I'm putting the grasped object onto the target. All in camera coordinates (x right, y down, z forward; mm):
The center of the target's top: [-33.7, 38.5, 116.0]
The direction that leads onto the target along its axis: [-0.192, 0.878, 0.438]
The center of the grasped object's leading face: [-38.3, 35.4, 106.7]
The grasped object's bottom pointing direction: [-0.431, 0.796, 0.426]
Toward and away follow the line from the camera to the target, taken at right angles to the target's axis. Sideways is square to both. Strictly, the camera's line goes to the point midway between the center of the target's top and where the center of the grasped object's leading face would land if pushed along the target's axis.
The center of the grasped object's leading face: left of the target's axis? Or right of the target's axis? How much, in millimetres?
Left, 7.3 mm
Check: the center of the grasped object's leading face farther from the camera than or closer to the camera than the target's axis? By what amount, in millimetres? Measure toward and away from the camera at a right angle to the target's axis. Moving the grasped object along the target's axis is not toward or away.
Closer, 5.3 mm
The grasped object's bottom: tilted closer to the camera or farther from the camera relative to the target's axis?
Farther
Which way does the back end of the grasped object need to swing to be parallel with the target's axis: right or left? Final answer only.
Left
